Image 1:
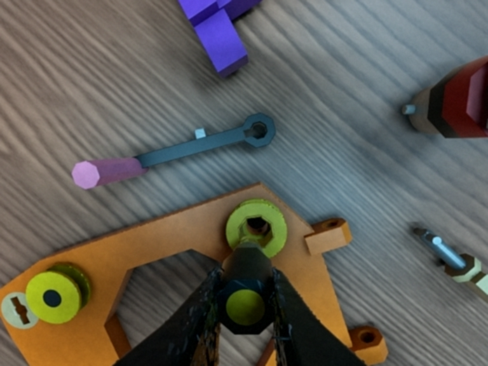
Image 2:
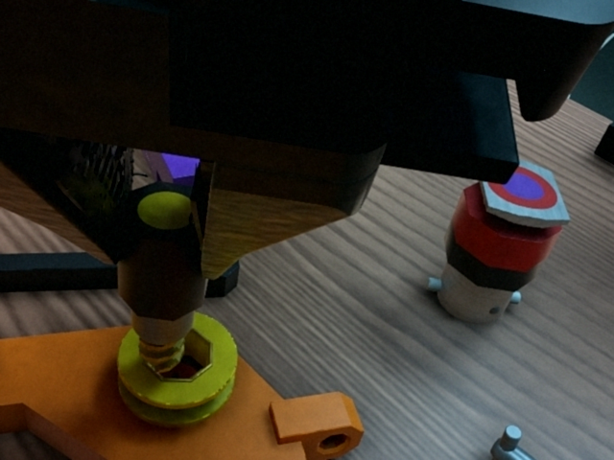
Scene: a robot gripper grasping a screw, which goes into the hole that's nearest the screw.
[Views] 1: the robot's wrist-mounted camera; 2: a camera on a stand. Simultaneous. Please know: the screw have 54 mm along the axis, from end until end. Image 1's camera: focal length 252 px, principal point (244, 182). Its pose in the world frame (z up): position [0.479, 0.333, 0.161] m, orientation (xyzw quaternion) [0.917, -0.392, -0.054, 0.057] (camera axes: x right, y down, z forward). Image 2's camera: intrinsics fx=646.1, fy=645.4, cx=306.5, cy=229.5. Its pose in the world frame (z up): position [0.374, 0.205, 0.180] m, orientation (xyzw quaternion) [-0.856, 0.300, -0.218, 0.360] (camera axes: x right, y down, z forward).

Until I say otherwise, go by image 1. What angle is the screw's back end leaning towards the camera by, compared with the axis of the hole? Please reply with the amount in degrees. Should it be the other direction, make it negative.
0
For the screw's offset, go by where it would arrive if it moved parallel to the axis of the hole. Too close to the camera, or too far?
Too far.
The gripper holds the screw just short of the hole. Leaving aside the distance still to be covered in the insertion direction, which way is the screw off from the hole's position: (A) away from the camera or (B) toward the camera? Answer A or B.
A
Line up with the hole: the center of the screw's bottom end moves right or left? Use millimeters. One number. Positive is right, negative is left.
+3.6
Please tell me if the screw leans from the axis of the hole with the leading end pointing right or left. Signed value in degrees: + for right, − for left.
-1
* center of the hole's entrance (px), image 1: (256, 232)
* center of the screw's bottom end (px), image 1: (248, 244)
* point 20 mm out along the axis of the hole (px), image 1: (255, 247)
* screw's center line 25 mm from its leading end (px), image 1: (247, 266)
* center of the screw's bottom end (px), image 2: (161, 356)
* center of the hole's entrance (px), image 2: (178, 352)
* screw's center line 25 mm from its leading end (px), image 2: (163, 295)
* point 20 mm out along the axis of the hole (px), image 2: (180, 306)
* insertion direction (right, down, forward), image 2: [-0.16, 0.75, 0.64]
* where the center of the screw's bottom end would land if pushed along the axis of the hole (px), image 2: (160, 365)
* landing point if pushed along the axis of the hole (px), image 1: (249, 241)
